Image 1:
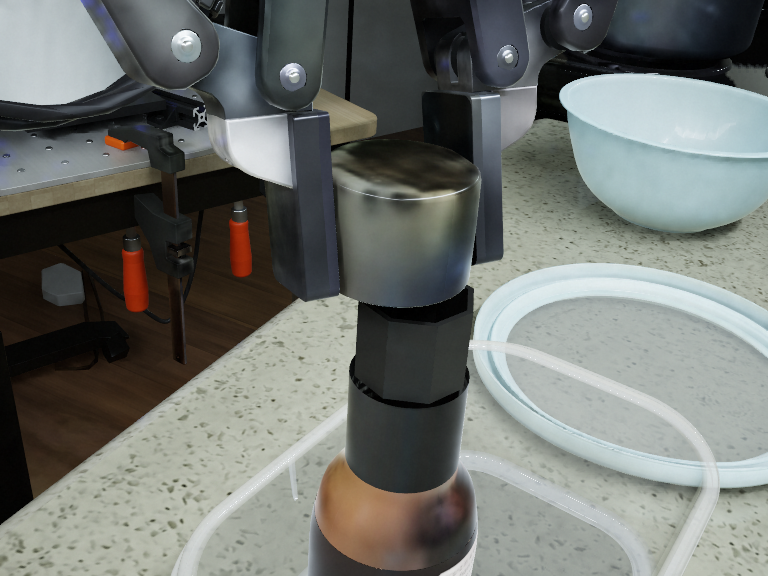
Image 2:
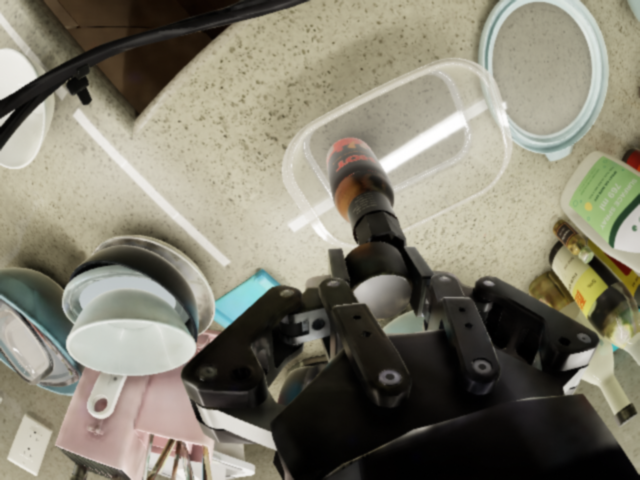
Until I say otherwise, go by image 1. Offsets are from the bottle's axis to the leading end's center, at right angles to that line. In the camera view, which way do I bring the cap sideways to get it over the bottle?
To the right
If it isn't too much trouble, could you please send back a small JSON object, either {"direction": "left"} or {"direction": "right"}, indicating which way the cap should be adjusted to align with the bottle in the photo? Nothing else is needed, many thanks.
{"direction": "right"}
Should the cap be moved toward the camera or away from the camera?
away from the camera
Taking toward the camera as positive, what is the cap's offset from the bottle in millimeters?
6.5 mm
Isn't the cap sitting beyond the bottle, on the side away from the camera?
No
